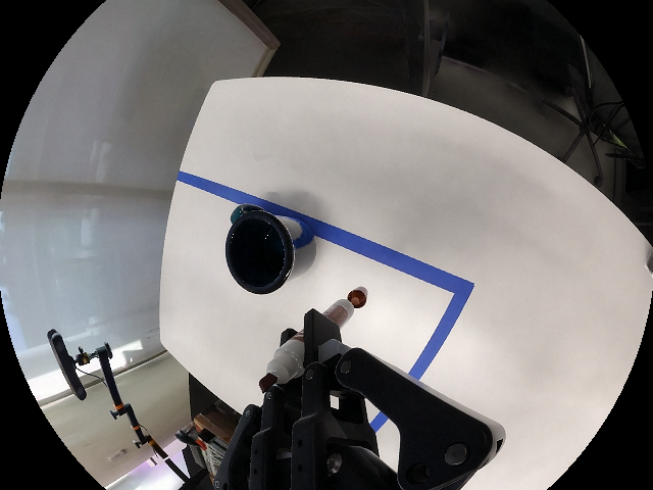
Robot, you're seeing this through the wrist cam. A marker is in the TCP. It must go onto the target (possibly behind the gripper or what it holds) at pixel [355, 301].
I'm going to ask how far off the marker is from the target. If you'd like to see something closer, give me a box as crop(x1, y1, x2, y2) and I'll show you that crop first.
crop(300, 270, 410, 380)
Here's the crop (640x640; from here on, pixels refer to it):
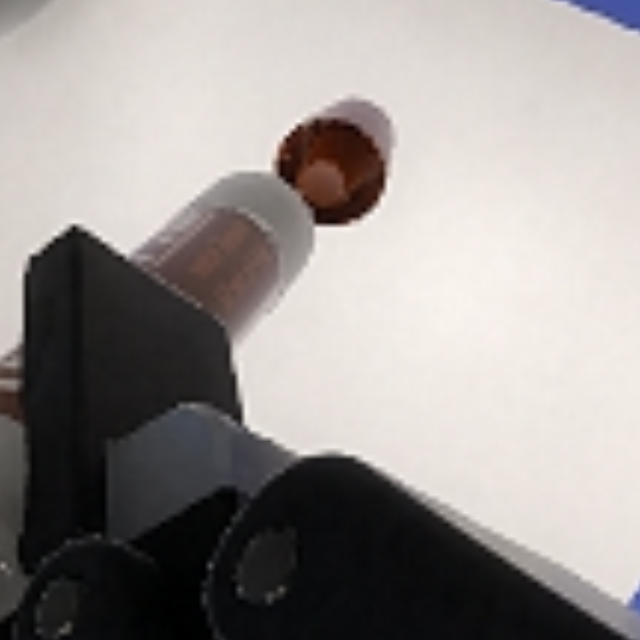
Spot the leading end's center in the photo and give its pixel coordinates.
[254, 230]
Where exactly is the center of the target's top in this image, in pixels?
[322, 183]
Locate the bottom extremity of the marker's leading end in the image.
[252, 289]
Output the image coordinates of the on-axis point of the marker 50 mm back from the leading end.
[120, 365]
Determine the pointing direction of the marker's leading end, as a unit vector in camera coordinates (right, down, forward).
[0.35, -0.03, 0.93]
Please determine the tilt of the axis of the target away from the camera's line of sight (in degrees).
21°
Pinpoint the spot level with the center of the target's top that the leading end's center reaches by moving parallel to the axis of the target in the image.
[294, 179]
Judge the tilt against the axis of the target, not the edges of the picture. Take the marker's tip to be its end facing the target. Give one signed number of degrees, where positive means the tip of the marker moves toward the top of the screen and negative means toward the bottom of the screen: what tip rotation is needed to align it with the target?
2
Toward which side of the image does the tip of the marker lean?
Right
